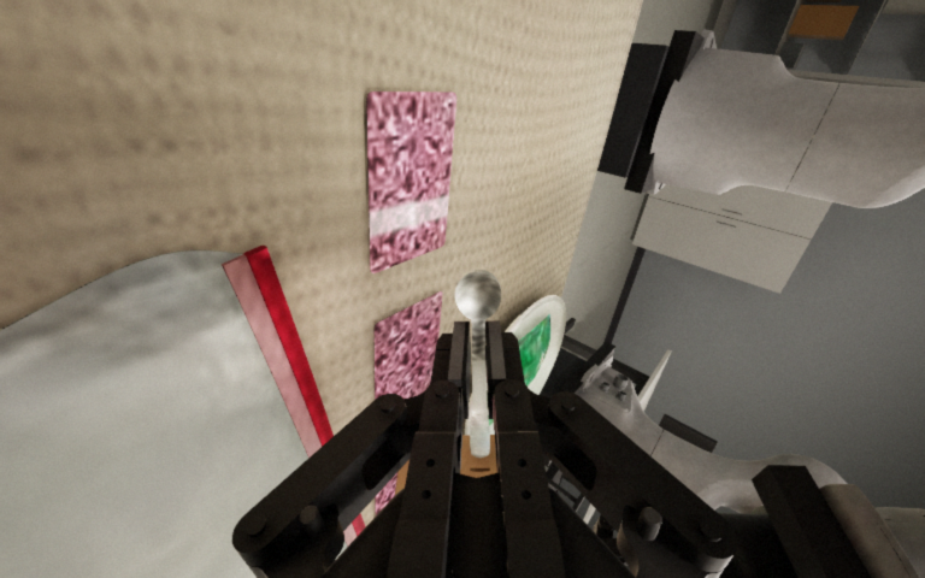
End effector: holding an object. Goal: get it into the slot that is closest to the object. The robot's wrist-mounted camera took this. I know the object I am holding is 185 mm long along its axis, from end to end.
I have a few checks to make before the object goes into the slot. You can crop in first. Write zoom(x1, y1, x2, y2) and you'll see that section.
zoom(410, 370, 540, 500)
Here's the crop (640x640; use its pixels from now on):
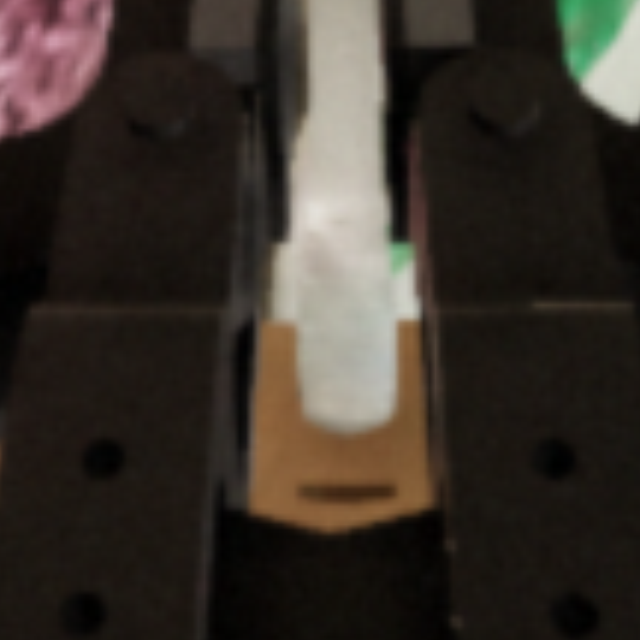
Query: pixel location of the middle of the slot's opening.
(346, 493)
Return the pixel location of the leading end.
(348, 429)
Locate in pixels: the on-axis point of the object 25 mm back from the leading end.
(347, 359)
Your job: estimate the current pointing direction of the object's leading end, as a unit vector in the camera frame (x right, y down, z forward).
[0.04, 0.67, 0.74]
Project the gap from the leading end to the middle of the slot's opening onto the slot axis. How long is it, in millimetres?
11.5 mm
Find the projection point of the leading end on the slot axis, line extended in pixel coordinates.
(344, 455)
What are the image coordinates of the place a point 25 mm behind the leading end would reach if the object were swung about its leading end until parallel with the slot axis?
(342, 339)
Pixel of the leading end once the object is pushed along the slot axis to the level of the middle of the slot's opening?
(350, 467)
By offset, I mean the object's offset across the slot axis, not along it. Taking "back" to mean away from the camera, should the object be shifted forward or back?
forward
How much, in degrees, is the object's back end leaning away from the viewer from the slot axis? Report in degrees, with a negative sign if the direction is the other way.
-7
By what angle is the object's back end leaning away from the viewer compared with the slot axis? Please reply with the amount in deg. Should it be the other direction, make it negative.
-7
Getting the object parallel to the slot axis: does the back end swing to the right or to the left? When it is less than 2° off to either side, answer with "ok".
ok
